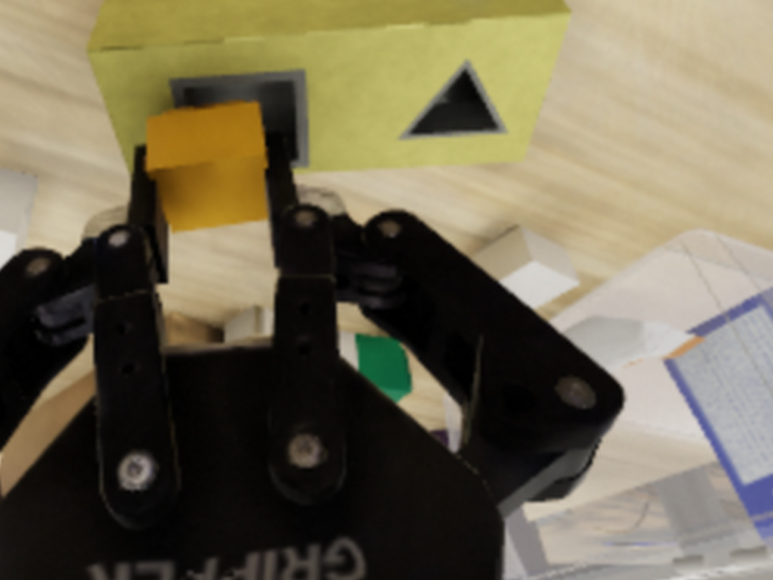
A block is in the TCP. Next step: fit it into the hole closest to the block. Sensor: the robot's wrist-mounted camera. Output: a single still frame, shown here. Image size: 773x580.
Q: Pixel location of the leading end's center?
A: (211, 133)
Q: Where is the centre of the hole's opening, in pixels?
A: (243, 126)
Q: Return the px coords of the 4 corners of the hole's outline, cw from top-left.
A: (182, 87), (294, 80), (298, 160), (200, 166)
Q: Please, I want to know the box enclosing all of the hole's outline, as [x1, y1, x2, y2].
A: [182, 80, 298, 166]
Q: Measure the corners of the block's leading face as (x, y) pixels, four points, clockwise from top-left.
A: (158, 110), (248, 97), (258, 154), (177, 165)
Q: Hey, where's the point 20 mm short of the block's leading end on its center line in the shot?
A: (214, 185)
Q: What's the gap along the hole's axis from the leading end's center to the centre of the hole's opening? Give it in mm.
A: 2.9 mm
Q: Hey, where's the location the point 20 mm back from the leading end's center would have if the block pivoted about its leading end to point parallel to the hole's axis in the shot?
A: (206, 181)
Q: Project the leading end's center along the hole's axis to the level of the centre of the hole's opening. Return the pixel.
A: (211, 127)
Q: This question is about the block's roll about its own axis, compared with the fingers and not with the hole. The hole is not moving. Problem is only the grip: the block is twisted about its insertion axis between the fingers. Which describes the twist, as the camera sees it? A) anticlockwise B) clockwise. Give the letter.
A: A
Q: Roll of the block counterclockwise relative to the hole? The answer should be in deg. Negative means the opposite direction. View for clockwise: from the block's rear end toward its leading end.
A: 1
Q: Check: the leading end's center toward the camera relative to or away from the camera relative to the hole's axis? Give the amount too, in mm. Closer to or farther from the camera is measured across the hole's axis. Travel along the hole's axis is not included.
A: away, 1.4 mm
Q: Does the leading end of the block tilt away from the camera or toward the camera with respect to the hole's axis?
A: toward
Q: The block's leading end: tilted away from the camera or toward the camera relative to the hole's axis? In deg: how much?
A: toward, 6 deg
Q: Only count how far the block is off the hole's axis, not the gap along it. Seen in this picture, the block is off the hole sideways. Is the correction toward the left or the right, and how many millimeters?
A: Toward the right, 10.0 mm
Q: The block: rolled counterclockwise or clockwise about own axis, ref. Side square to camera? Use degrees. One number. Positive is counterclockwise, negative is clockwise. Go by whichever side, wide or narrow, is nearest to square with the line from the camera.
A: 7
